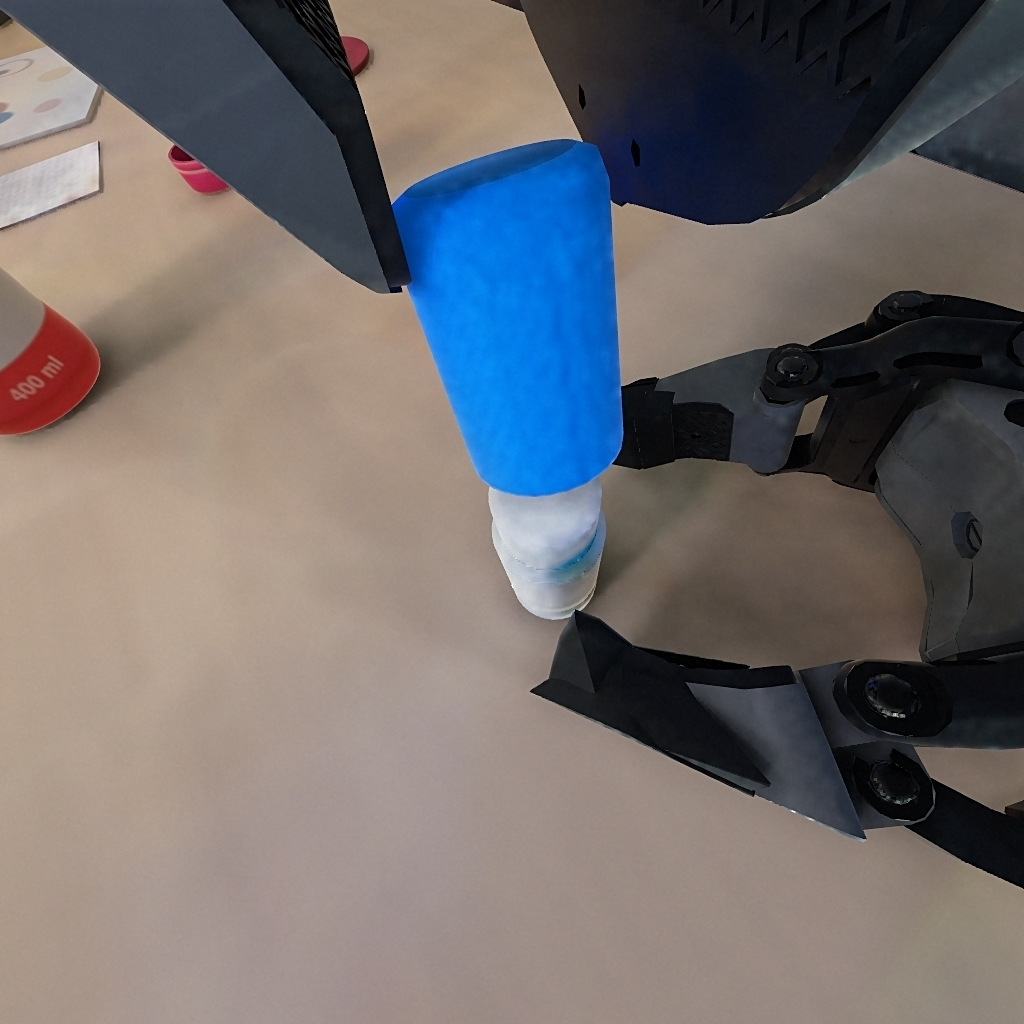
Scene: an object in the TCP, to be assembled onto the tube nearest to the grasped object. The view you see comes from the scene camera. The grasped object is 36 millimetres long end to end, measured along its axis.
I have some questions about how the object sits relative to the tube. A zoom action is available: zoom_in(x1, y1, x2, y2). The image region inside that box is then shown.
zoom_in(290, 20, 860, 590)
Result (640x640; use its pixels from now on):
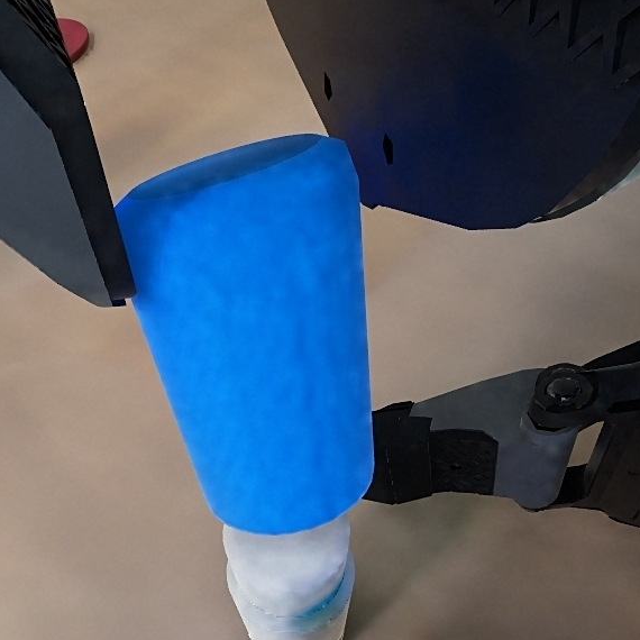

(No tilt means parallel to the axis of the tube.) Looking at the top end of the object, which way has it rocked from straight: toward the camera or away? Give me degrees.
Away from the camera, 17.9°

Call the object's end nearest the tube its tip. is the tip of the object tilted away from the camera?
no

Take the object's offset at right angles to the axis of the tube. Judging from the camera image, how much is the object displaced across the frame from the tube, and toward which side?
1.1 mm toward the right

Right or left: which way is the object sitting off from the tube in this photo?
right

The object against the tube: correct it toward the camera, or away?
toward the camera

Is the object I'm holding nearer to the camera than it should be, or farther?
It's farther than it should be.
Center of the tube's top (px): [285, 527]
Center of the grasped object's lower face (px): [286, 474]
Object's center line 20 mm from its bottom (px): [258, 338]
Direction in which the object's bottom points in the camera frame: [0.22, 0.67, 0.71]
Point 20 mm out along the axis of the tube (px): [277, 456]

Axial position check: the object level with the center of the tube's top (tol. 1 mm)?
No
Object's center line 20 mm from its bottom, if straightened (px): [277, 368]
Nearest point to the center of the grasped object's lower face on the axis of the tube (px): [280, 483]
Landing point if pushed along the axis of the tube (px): [290, 520]
